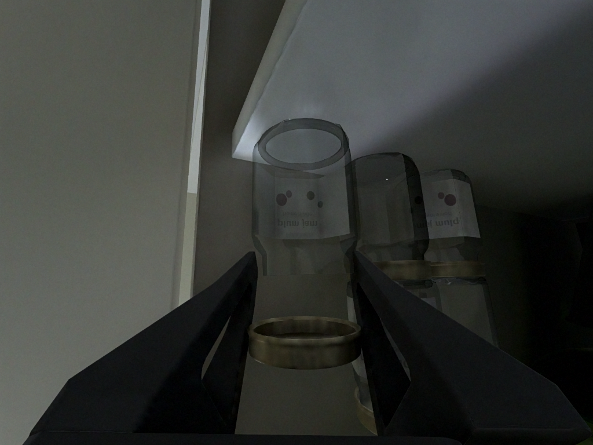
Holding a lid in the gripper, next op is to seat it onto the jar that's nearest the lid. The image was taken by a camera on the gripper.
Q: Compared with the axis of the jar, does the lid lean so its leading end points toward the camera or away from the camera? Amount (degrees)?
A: 0°
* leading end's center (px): (304, 325)
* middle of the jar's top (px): (308, 274)
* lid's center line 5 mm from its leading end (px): (304, 337)
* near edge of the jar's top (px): (308, 274)
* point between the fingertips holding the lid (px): (303, 260)
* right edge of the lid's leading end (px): (360, 325)
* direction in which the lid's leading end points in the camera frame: [0.00, -0.98, 0.21]
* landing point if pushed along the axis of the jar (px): (302, 274)
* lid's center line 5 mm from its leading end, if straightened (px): (304, 337)
